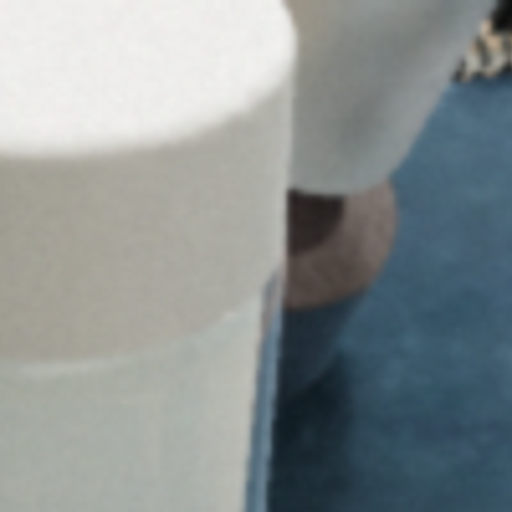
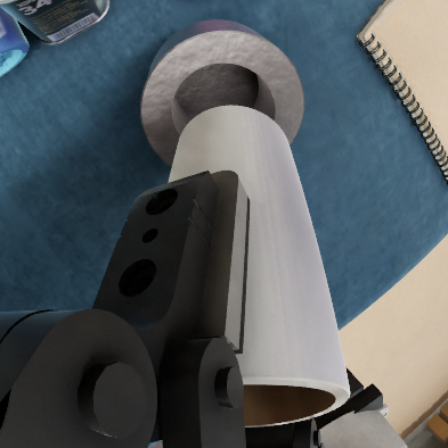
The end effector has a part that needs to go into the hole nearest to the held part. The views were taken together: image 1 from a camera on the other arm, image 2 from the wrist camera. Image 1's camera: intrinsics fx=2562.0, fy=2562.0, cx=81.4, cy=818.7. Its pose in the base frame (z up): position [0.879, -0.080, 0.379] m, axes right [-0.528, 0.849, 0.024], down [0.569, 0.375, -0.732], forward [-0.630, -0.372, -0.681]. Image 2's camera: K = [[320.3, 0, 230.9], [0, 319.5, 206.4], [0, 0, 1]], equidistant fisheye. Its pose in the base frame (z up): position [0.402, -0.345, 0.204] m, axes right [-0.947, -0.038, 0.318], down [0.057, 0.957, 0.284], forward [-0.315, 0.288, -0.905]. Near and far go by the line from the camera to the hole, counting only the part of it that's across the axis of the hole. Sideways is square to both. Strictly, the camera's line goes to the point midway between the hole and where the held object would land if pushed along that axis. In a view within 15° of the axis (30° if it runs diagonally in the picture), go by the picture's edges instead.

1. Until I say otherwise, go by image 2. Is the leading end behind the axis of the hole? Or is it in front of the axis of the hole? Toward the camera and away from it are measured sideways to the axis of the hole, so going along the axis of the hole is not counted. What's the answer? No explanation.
behind

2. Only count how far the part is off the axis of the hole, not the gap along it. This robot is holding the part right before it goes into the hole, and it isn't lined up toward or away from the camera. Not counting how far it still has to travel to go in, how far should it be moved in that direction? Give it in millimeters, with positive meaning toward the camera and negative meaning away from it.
+7 mm

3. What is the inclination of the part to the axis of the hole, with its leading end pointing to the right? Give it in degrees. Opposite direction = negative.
7.3

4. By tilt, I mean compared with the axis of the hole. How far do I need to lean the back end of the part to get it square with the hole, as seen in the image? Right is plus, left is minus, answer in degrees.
7.3°
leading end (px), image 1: x=317, y=115
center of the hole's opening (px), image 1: x=251, y=180
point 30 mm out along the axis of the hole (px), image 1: x=292, y=99
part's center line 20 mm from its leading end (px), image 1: x=344, y=65
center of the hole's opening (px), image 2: x=224, y=113
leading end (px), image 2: x=234, y=158
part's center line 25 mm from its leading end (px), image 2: x=235, y=196
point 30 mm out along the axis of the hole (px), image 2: x=233, y=143
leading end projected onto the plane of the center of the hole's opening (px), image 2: x=225, y=126
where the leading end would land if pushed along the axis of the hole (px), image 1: x=276, y=194

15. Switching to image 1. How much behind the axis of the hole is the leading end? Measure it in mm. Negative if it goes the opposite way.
0
